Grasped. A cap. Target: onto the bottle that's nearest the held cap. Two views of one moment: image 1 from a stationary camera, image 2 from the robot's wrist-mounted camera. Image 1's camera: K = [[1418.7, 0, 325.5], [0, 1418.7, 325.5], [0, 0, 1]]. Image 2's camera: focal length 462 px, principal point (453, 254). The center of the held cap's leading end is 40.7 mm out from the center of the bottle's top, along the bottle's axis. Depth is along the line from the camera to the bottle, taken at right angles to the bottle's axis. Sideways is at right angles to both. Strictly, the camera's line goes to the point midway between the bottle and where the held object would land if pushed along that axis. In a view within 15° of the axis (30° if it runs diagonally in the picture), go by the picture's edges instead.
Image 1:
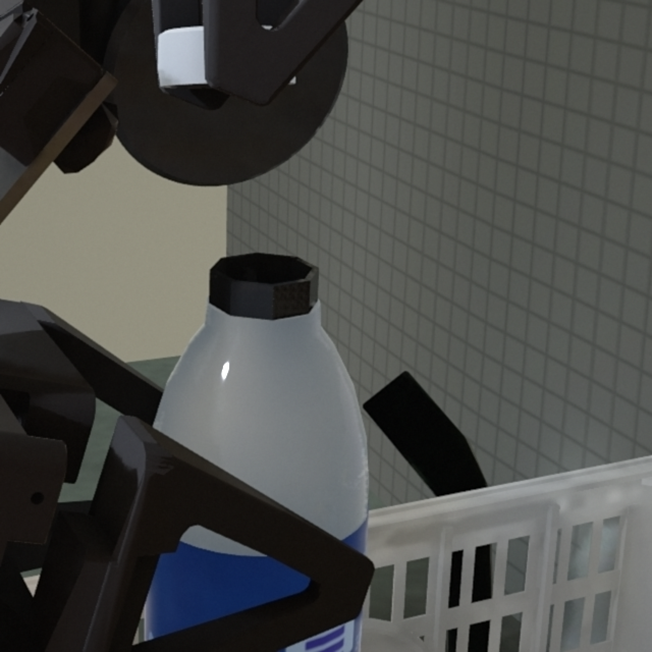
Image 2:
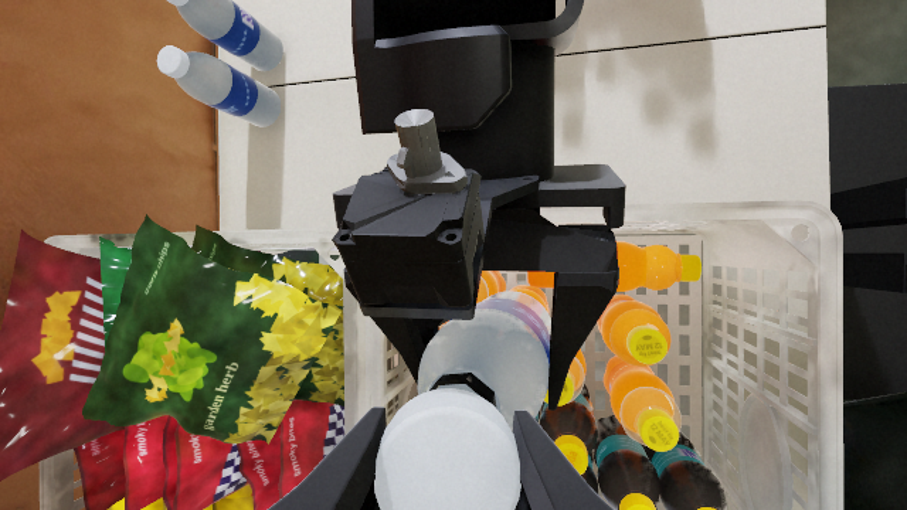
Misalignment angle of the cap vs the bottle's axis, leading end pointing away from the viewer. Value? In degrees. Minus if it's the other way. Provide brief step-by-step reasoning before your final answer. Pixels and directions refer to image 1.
Leading end at (228, 85)
10 mm back along its center line: (226, 38)
If it were straight, that would be at (228, 39)
The difference has a component of 1.4 px away from the viewer
At about 0.67 px/mm, that's 1.4 / 0.67 = 2.1 mm
Its tail end leans asin(2.1 / 10) = 12° that way, so its leading end points toward the viewer
Answer: -12
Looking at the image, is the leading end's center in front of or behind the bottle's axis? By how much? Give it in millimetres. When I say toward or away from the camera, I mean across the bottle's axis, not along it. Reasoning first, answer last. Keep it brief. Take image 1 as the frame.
Image 1: leading end at (228, 85), bottle at (264, 268)
Image 2: leading end at (448, 453), bottle at (456, 417)
Let g be the gap along the axis, d the offset away from image 1's camera, and s the offset to the right in image 1
s ≈ -8.7 mm
In image 1 it looks 40.0 mm out along the axis: 0.95 g + 0.3 d = 40.0
In image 2 it looks 2.7 mm across the axis (right is positive): 0.99 d + 0.15 s = 2.7
Solving: g = 40.8 mm, d = 4.0 mm
Answer: Behind, 4.0 mm
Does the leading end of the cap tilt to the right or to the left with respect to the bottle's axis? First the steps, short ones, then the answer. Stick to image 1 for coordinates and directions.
Leading end at (228, 85)
10 mm back along its center line: (226, 38)
If it were straight, that would be at (228, 39)
The difference has a component of 2.2 px to the left
At about 4.59 px/mm, that's 2.2 / 4.59 = 0.5 mm
Its tail end leans asin(0.5 / 10) = 3° that way, so its leading end points to the right
Answer: Right
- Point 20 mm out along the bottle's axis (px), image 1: (265, 182)
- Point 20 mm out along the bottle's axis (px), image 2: (440, 442)
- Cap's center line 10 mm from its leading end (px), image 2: (447, 476)
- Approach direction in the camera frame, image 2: [0.22, 0.00, 0.98]
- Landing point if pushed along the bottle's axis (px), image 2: (478, 398)
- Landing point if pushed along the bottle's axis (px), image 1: (226, 262)
